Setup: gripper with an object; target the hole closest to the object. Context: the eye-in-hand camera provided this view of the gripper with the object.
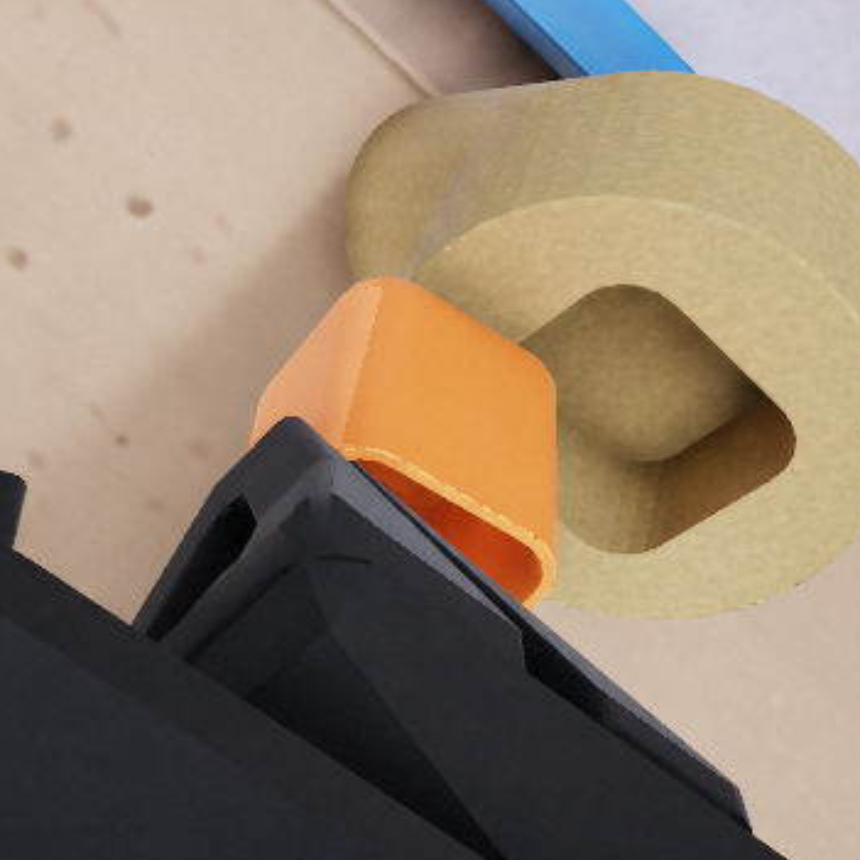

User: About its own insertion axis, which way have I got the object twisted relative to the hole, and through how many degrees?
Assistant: Counterclockwise, through 9 degrees.
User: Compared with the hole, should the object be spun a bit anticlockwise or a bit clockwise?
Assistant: clockwise
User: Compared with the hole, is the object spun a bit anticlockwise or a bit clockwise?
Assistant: anticlockwise
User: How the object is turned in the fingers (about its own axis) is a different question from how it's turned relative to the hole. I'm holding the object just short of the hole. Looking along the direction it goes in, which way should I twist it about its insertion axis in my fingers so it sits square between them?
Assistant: Clockwise
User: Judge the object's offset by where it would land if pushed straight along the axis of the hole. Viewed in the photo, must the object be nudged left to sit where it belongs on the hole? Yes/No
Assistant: No
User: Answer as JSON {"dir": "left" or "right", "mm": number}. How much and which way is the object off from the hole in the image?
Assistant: {"dir": "left", "mm": 27.8}
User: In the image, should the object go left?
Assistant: No
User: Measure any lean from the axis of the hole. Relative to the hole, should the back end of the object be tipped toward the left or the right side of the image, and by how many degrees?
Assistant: Toward the left side, 9 degrees
